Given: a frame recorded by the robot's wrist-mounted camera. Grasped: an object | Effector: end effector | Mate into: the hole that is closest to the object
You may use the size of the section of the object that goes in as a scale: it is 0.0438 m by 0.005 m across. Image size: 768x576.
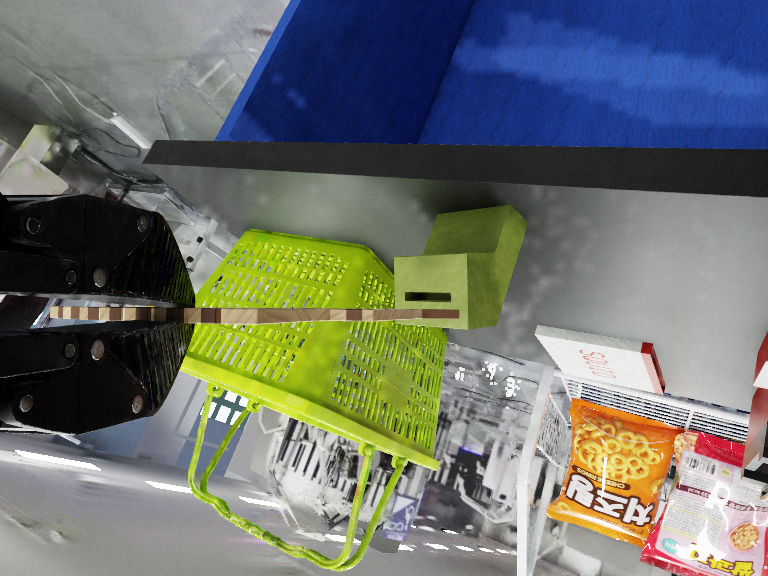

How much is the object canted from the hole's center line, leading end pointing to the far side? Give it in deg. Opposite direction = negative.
16
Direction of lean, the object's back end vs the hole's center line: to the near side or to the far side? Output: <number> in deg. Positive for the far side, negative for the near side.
-16
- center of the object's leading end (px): (400, 312)
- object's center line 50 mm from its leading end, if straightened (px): (341, 318)
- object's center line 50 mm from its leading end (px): (357, 312)
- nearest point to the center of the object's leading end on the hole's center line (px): (397, 299)
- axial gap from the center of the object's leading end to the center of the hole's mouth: 28.5 mm
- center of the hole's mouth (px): (426, 297)
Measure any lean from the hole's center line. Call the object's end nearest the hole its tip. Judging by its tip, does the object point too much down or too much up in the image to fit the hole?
down
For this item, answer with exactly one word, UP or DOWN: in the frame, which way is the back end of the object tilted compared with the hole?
UP
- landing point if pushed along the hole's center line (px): (429, 309)
